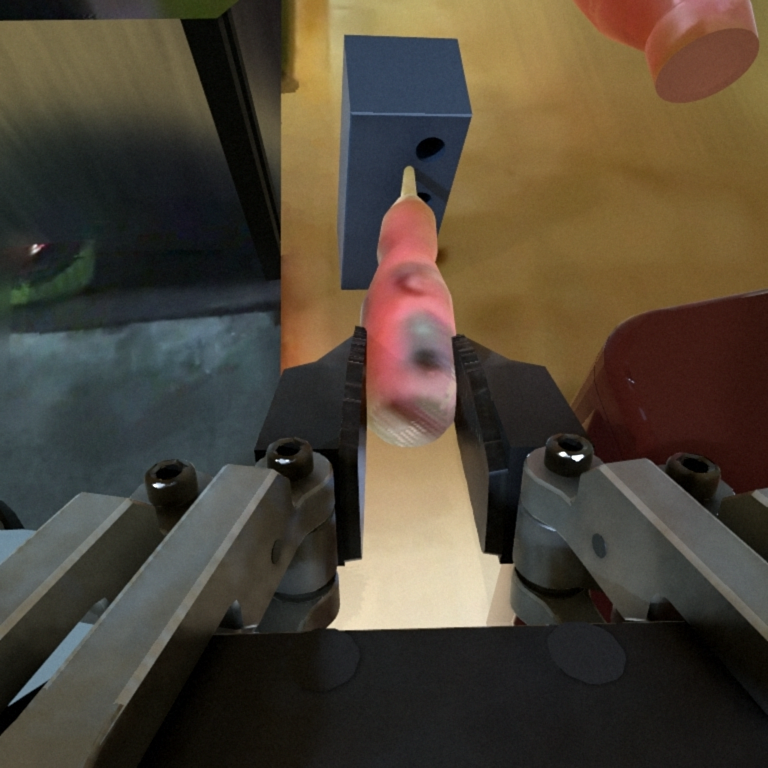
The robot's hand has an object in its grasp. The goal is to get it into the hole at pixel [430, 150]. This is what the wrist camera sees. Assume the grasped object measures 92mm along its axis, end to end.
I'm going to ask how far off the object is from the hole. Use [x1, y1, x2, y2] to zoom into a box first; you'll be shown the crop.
[320, 130, 490, 300]
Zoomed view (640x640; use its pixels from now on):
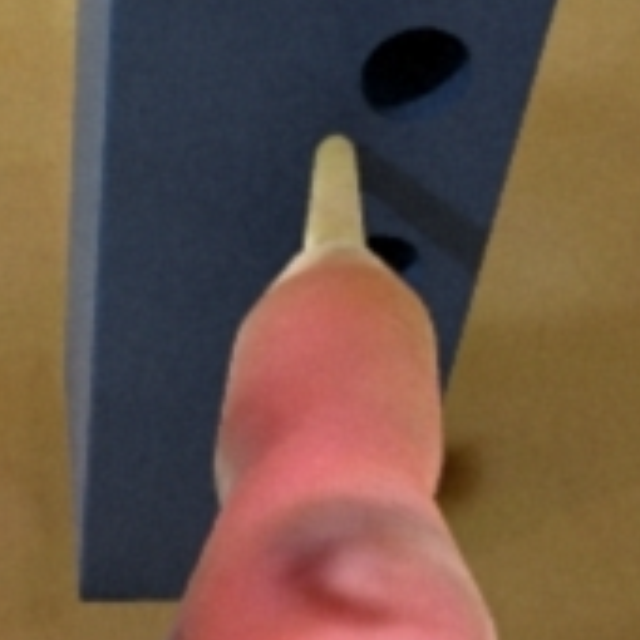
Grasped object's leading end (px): (334, 156)
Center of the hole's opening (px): (416, 76)
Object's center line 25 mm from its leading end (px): (339, 351)
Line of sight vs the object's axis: 32.1°
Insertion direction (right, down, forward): [-0.08, -0.91, 0.40]
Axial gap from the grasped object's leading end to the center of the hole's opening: 2 mm
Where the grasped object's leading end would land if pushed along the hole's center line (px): (332, 140)
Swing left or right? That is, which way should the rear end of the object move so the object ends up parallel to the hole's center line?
Right
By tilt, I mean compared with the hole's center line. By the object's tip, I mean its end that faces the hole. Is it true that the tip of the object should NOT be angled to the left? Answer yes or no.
no
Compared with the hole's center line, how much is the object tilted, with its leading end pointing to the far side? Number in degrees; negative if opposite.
15.2
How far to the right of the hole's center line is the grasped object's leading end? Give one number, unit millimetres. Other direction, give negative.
-7
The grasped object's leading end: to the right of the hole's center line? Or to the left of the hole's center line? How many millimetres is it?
Left, 7 mm
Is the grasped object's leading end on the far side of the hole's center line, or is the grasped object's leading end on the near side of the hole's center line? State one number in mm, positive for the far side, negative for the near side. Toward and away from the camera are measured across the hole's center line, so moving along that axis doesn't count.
5
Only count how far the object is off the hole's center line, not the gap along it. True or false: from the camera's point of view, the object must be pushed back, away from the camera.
False
